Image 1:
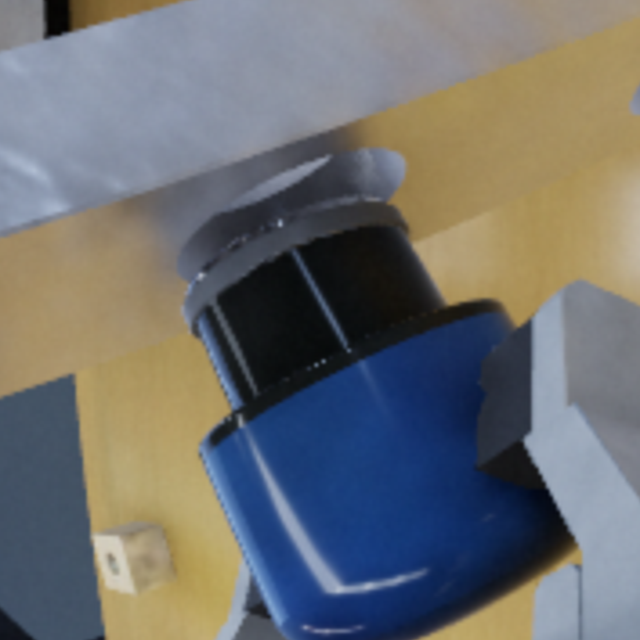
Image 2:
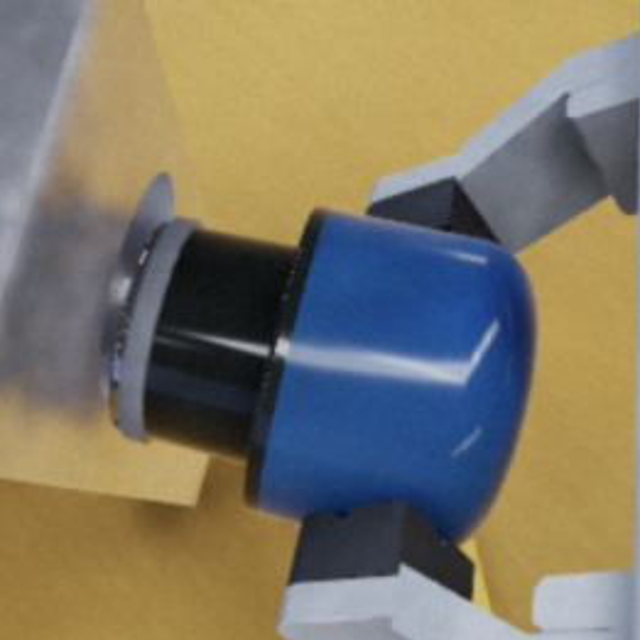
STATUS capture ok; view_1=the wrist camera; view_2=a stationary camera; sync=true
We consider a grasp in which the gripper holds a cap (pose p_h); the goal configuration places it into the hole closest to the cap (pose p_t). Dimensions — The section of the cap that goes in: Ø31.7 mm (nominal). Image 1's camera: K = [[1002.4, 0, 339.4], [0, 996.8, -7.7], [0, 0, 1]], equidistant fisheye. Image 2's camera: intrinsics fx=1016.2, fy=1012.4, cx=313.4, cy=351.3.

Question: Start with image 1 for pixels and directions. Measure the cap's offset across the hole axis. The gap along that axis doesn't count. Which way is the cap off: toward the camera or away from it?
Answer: Away from the camera, 5 mm.
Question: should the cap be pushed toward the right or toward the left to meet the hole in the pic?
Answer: toward the right
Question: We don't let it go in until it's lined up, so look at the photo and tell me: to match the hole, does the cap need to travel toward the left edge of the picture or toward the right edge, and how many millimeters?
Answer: Toward the right edge, 3 mm
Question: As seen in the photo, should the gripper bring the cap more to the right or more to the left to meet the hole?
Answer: It should bring it more to the right.
